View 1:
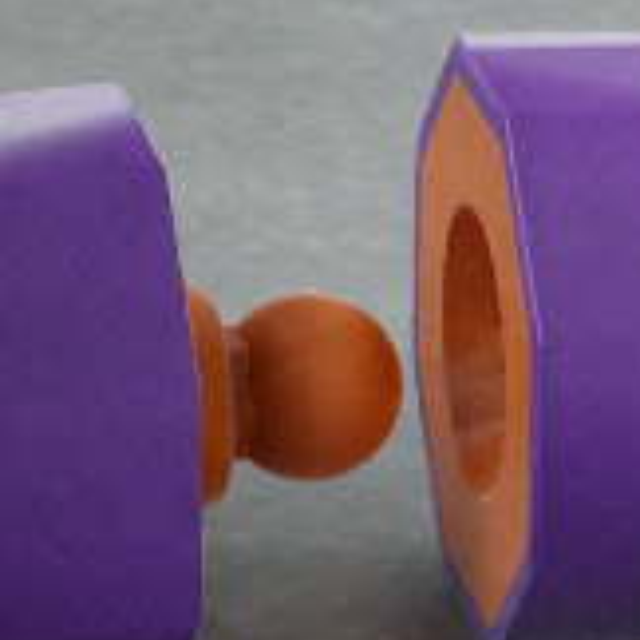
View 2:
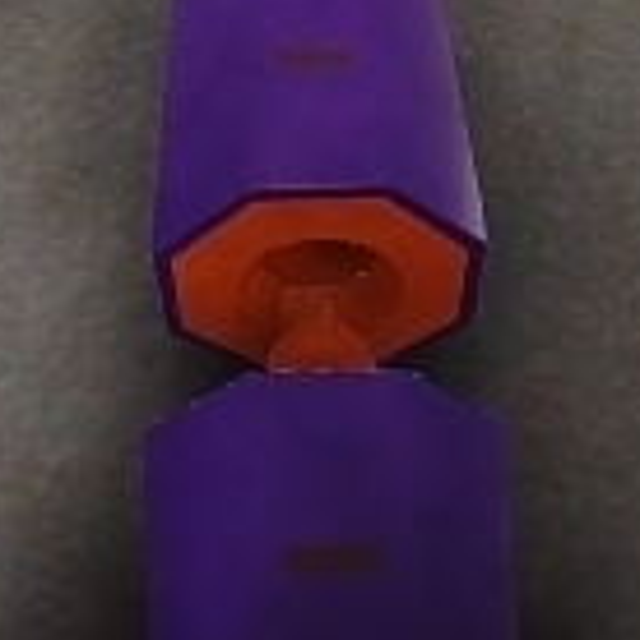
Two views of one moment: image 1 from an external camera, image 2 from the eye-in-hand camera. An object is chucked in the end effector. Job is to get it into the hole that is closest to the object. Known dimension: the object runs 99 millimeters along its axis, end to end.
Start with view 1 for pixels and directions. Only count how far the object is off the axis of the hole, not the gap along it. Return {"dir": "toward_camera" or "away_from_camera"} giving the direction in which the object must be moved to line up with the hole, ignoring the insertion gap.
{"dir": "toward_camera"}

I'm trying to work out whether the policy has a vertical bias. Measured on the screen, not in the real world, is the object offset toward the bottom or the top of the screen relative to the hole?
Bottom
